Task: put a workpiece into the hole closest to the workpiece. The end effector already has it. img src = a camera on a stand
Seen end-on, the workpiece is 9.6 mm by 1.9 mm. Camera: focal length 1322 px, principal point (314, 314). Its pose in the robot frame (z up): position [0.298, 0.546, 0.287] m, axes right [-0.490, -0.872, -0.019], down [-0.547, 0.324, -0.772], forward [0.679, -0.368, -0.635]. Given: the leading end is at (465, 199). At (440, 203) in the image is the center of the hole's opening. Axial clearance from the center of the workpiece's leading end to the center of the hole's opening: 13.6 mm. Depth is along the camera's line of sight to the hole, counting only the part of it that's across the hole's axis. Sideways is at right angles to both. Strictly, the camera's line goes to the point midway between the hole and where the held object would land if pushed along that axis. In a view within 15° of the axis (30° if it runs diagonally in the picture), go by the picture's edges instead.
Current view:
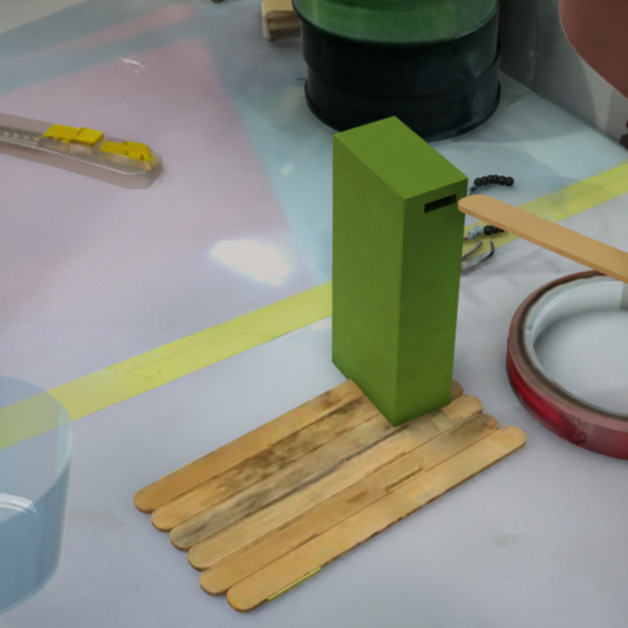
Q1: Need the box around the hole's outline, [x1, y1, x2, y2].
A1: [424, 193, 456, 213]

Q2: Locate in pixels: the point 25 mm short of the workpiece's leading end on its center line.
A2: (525, 225)

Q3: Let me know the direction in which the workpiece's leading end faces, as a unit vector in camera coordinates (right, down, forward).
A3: [-0.54, -0.33, 0.78]

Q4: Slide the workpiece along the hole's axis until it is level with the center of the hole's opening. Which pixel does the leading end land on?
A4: (438, 176)

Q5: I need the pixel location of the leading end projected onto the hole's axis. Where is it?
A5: (467, 227)

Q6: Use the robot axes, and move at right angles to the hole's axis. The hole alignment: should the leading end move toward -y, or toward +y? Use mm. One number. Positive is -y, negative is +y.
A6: 1

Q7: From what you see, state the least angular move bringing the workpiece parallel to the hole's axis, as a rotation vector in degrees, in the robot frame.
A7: [0, -13, -4]

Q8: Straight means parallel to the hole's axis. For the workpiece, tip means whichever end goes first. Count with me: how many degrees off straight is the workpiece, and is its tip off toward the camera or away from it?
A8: 7.4 degrees, away from the camera.

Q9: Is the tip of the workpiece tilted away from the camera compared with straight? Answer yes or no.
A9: yes

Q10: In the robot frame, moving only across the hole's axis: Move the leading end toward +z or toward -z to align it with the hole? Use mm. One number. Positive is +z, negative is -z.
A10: -10

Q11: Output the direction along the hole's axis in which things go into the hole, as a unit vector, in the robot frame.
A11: [1.00, 0.00, 0.00]

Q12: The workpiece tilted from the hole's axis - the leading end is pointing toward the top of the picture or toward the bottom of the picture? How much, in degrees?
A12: Down, 11.8 degrees

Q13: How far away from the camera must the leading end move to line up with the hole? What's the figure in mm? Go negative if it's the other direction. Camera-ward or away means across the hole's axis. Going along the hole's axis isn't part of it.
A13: 8

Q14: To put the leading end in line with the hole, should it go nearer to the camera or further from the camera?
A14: Further
